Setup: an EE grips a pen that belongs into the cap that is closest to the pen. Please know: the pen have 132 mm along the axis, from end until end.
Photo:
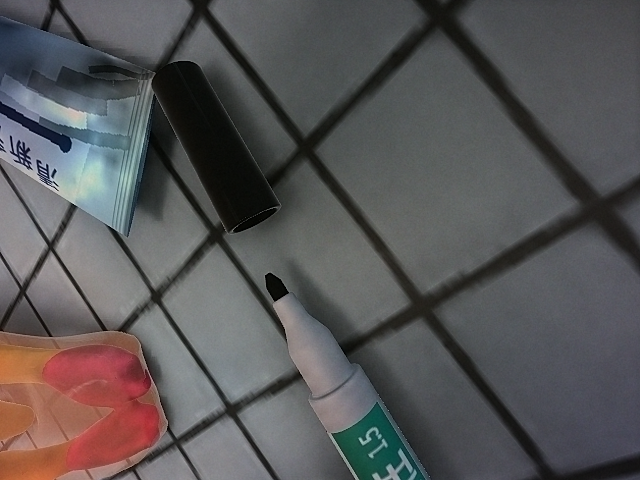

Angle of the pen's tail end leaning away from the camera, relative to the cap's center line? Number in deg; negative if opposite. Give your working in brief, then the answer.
If it were straight, the pen would be seen about 89° from end-on
It's seen about 86° from end-on
Its tail end leans 89 - 86 = 3° toward the camera, so its leading end points away from the camera
Final answer: -3

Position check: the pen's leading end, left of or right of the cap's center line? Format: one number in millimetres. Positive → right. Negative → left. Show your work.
Leading end at (267, 273), cap at (255, 220)
Gap along the axis ≈ 13.1 mm
Pushed straight in, it lands at (242, 229)
Its miss has a component of 15.2 px left
Scale that way ≈ 4.0 px/mm
Offset = 15.2 / 4.0 = 3.8 mm
Final answer: -3.8

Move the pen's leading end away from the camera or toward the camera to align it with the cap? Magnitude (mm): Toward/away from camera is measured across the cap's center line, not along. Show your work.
Leading end at (267, 273), cap at (255, 220)
Gap along the axis ≈ 13.1 mm
Pushed straight in, it lands at (242, 229)
Its miss has a component of 1.7 px away from the camera
Scale that way ≈ 0.66 px/mm
Offset = 1.7 / 0.66 = 2.6 mm
Final answer: toward, 2.6 mm

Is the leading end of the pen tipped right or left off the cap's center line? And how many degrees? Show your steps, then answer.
Leading end at (267, 273)
50 mm back along its center line: (374, 448)
If it were straight, that would be at (363, 448)
The difference has a component of 9.8 px right
At about 4.12 px/mm, that's 9.8 / 4.12 = 2.4 mm
Its tail end leans asin(2.4 / 50) = 3° that way, so its leading end points left
Final answer: left, 3°

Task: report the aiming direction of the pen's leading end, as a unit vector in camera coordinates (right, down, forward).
[-0.53, -0.84, 0.08]

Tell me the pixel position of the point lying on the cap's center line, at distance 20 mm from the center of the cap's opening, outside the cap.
(294, 290)
